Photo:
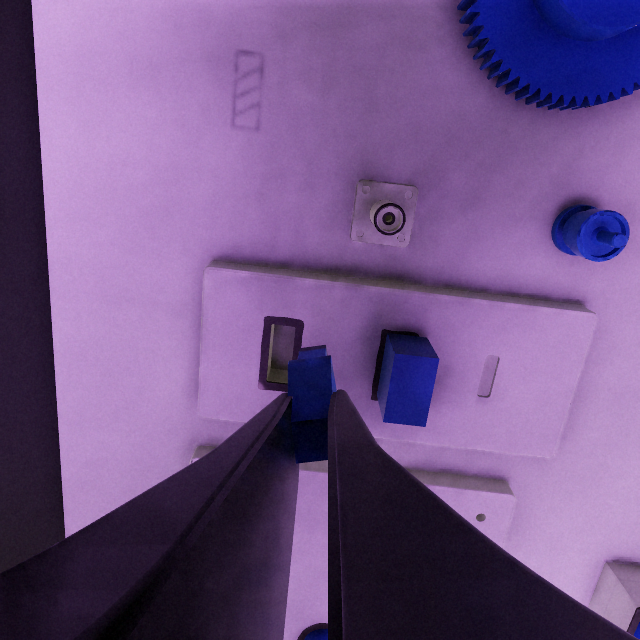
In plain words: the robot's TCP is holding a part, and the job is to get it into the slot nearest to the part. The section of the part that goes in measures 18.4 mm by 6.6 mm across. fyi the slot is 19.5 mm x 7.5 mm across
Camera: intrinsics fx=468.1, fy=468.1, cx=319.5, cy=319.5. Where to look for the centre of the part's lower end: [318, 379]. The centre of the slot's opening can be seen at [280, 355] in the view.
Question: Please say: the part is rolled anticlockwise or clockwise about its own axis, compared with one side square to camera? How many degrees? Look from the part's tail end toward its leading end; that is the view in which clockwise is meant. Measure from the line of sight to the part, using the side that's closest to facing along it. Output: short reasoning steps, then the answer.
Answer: Across its leading end, its midline runs from [305, 381] to [331, 378]
Square to the camera, that would run from [305, 379] to [331, 380]
So it's rolled about 13° anticlockwise
Answer: Anticlockwise, 13°
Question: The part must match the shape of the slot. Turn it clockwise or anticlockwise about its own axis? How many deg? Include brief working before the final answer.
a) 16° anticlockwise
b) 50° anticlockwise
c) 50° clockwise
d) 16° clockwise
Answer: Across its leading end, its midline runs from [305, 381] to [331, 378]
Matched to the slot, that would run from [305, 378] to [331, 381]
So it's rolled about 16° anticlockwise
Answer: d
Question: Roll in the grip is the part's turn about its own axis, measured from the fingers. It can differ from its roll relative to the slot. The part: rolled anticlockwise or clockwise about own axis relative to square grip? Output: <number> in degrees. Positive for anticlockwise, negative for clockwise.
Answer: 4
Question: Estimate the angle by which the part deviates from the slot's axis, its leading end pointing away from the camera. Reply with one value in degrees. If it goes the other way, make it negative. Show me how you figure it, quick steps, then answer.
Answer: If it were straight, the part would be seen about 25° from end-on
It's seen about 28° from end-on
Its tail end leans 28 - 25 = 3° further from the camera, so its leading end points nearer to the camera
Answer: -3
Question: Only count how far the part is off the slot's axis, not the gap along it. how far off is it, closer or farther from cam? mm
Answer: closer, 6.4 mm
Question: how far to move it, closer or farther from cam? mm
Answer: farther, 6.4 mm
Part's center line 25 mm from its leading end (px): [314, 438]
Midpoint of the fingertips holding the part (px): [313, 405]
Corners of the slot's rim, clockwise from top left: [271, 323], [295, 326], [289, 385], [265, 382]
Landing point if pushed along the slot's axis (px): [321, 342]
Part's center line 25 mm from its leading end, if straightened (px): [314, 433]
